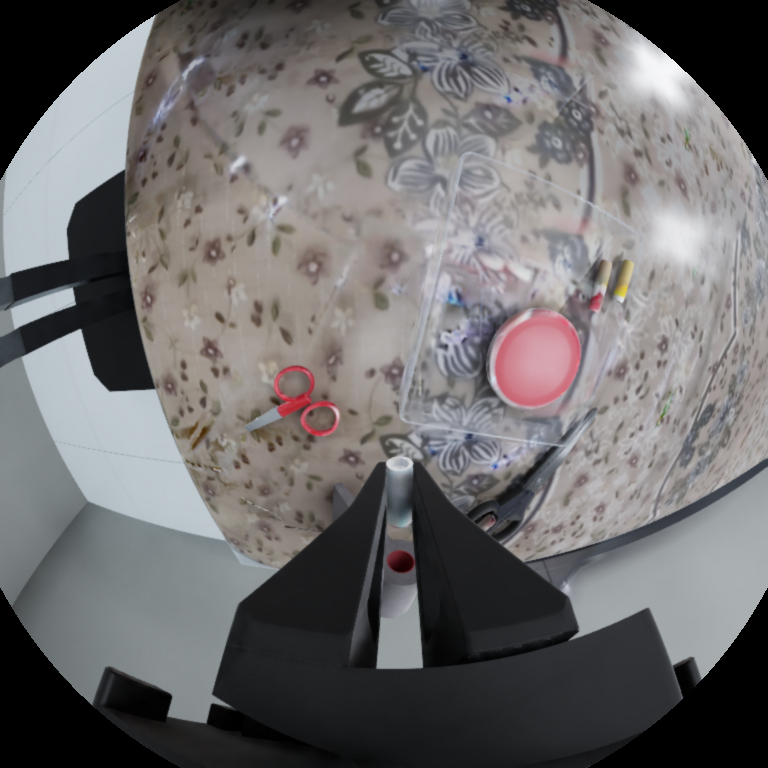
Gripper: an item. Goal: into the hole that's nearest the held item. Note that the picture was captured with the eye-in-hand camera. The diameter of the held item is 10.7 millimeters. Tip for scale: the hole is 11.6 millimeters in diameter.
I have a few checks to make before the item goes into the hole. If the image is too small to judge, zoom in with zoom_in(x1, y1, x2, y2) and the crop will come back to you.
zoom_in(280, 440, 470, 630)
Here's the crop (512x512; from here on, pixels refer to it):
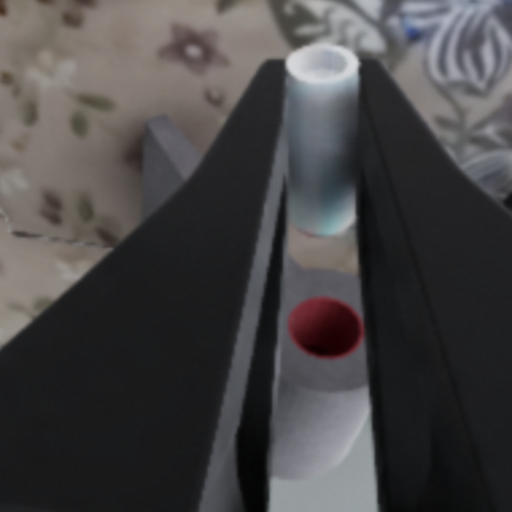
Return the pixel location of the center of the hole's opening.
(326, 327)
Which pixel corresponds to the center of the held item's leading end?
(321, 216)
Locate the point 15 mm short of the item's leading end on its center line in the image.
(321, 140)
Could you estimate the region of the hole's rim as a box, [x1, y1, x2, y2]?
[291, 299, 360, 356]
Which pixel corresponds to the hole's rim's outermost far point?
(334, 300)
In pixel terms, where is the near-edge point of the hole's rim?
(317, 355)
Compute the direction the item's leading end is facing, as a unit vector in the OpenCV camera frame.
[0.02, 0.94, 0.33]
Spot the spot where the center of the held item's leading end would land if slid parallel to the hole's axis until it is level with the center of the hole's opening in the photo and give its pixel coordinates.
(297, 300)
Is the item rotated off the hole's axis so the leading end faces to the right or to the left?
Right
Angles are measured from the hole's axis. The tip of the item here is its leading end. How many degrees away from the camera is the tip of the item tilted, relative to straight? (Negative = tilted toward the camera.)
-2.6°
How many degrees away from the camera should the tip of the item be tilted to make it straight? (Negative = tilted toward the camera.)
2.6°
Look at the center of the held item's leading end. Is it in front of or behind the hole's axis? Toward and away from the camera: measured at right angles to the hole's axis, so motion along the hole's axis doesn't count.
Behind
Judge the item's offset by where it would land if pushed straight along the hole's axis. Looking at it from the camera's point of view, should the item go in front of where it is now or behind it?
front
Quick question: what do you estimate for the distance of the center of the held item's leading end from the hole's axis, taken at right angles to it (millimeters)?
7.0
